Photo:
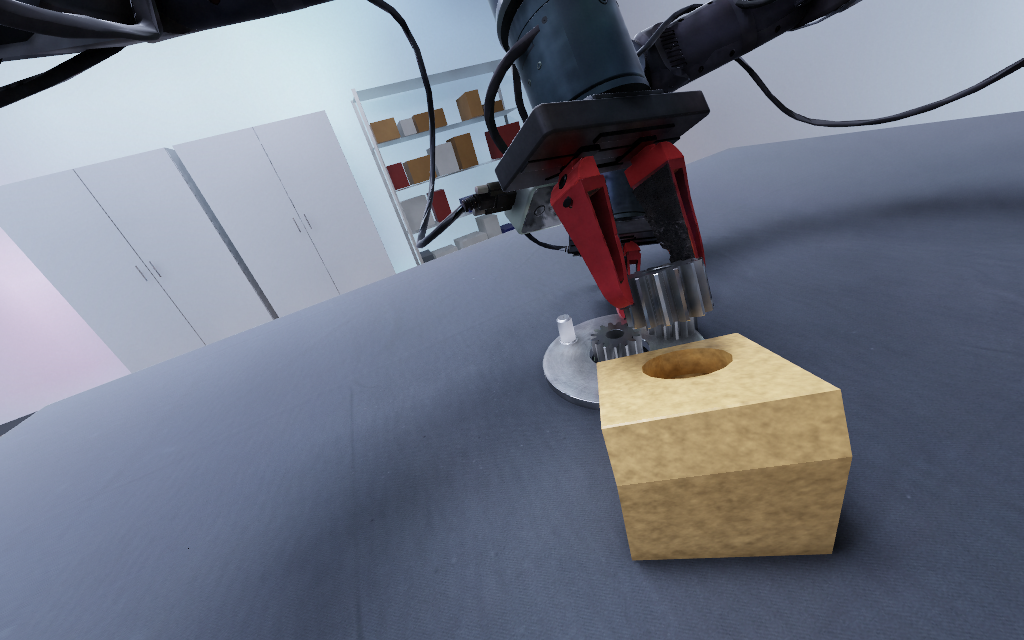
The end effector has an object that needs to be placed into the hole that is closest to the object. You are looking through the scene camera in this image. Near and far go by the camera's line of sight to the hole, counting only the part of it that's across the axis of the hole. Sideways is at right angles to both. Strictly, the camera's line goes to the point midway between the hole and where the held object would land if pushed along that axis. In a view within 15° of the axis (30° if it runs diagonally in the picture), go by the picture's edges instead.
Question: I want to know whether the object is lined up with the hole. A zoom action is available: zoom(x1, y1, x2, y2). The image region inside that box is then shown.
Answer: zoom(570, 220, 760, 410)
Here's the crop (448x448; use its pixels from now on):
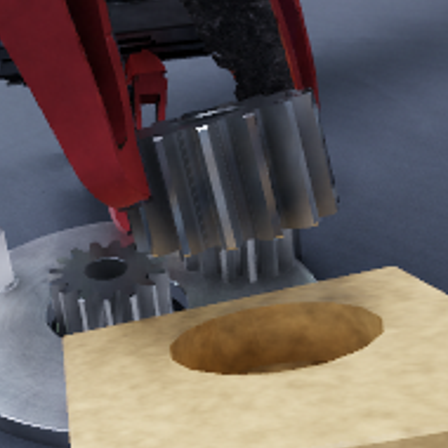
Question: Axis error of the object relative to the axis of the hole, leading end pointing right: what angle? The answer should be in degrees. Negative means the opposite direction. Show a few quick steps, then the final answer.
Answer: Leading end at [232, 226]
20 mm back along its center line: [211, 139]
If it were straight, that would be at [212, 139]
The difference has a component of 1.2 px left
At about 4.97 px/mm, that's 1.2 / 4.97 = 0.2 mm
Its back end leans asin(0.2 / 20) = 1° that way, so its leading end points right
So: 1
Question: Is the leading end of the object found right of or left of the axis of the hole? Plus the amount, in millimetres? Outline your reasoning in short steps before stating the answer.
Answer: Leading end at [232, 226], hole at [270, 335]
Gap along the axis ≈ 26.0 mm
Pushed straight in, it lands at [258, 336]
Its miss has a component of 12.0 px left
Scale that way ≈ 4.88 px/mm
Offset = 12.0 / 4.88 = 2.5 mm
So: Left, 2.5 mm
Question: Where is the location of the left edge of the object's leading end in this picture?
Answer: [135, 247]
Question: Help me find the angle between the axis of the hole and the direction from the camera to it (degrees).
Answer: 70°
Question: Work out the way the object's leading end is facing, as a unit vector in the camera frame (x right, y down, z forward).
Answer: [0.29, 0.95, 0.12]
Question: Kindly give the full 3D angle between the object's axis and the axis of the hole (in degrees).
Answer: 1°
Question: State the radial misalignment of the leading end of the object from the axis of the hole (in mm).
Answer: 2.6 mm
